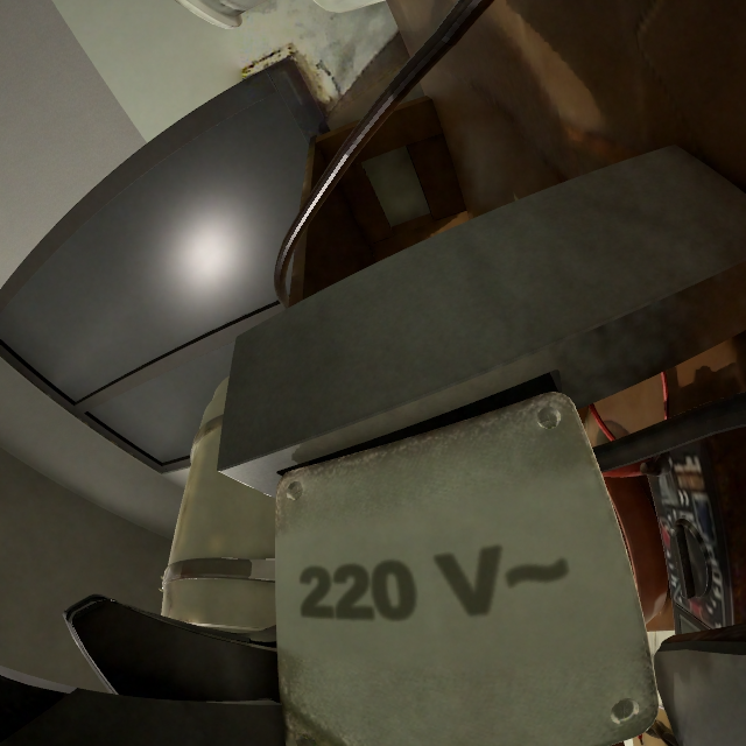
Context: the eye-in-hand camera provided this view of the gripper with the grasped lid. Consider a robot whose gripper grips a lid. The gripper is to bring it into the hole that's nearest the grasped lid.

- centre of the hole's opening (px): (415, 442)
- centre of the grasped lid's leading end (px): (418, 447)
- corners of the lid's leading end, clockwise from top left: (279, 471), (559, 385), (559, 415), (308, 488)
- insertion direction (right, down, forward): [-0.10, -0.77, 0.63]
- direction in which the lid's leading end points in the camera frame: [-0.09, -0.78, 0.63]
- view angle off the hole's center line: 62°
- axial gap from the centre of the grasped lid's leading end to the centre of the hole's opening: 2.9 mm
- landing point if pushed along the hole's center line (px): (416, 437)
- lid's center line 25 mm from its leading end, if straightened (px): (435, 539)

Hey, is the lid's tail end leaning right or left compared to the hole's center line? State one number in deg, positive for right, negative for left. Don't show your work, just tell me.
-1

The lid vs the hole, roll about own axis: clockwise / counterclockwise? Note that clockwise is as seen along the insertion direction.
clockwise

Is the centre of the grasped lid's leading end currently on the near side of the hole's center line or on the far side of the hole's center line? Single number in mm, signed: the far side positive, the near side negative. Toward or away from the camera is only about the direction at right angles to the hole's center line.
-2.4
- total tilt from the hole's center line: 1°
